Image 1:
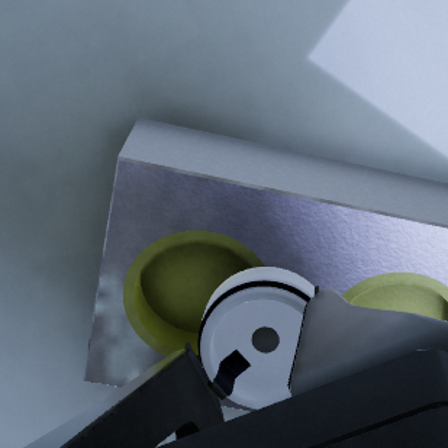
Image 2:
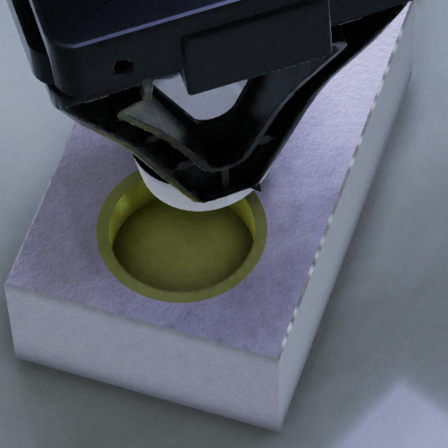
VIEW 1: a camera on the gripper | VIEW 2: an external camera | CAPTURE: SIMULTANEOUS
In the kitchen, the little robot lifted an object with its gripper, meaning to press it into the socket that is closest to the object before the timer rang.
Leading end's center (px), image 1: (267, 327)
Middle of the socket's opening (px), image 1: (199, 299)
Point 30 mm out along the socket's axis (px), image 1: (185, 381)
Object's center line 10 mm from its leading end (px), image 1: (264, 345)
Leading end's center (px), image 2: (207, 152)
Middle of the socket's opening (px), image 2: (181, 229)
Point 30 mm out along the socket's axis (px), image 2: (176, 142)
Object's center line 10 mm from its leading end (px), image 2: (196, 124)
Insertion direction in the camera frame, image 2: [0.05, 0.50, 0.86]
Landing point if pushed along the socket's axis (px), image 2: (208, 167)
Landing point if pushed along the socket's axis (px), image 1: (267, 314)
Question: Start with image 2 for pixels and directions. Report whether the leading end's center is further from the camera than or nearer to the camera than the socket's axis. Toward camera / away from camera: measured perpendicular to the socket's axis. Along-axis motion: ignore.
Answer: Further
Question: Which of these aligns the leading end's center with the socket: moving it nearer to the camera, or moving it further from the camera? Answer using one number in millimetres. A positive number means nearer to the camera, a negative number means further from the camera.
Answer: 14
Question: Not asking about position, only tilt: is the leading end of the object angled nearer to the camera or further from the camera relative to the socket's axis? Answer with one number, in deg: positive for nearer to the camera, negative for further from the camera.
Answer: -1
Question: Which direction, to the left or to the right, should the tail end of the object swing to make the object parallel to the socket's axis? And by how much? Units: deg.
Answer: 11° right
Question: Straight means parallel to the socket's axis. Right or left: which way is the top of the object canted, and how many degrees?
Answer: Left, 11 degrees
